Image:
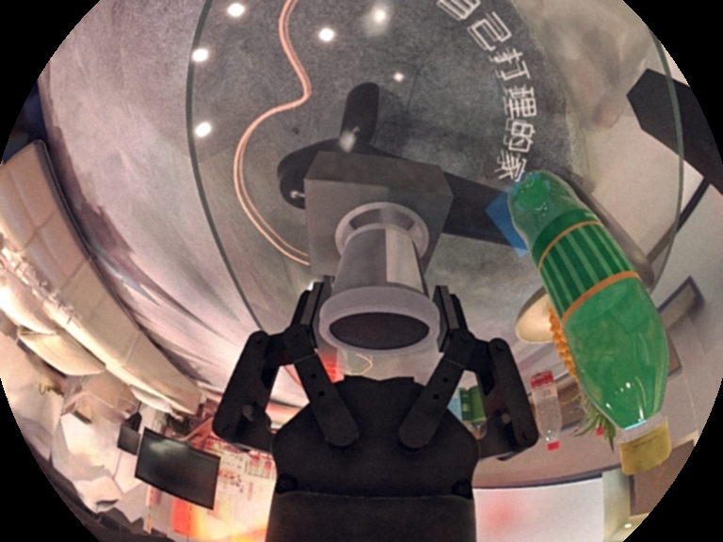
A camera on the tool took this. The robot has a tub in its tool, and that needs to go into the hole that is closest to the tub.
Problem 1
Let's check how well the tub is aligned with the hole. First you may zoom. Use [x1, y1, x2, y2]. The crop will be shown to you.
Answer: [290, 190, 510, 410]
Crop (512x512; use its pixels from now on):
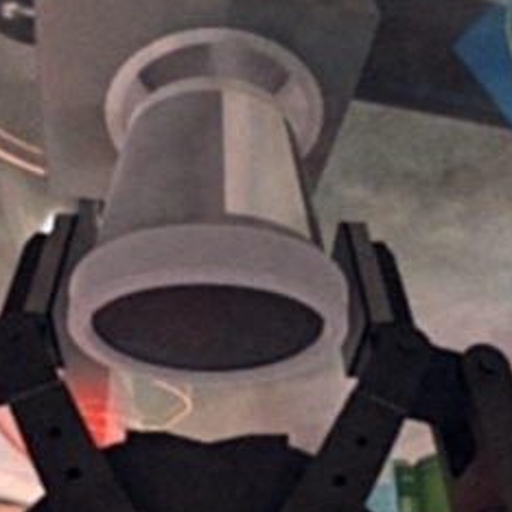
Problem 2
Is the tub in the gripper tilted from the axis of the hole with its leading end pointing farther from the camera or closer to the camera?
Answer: Closer
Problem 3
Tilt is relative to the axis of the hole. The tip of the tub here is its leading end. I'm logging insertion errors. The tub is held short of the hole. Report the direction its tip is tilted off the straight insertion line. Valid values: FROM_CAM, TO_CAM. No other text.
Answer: TO_CAM
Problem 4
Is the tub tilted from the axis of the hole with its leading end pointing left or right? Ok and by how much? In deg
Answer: Right, 0.4°
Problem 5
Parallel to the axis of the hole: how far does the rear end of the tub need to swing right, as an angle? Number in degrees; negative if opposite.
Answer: +0.4
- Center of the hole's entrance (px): (214, 120)
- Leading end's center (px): (211, 135)
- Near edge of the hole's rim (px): (213, 42)
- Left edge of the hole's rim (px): (121, 121)
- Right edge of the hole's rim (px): (307, 121)
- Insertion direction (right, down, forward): [0.05, -0.74, 0.67]
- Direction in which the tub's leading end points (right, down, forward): [0.06, -0.79, 0.61]
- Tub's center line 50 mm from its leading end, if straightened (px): (210, 268)
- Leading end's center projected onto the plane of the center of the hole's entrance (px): (211, 120)
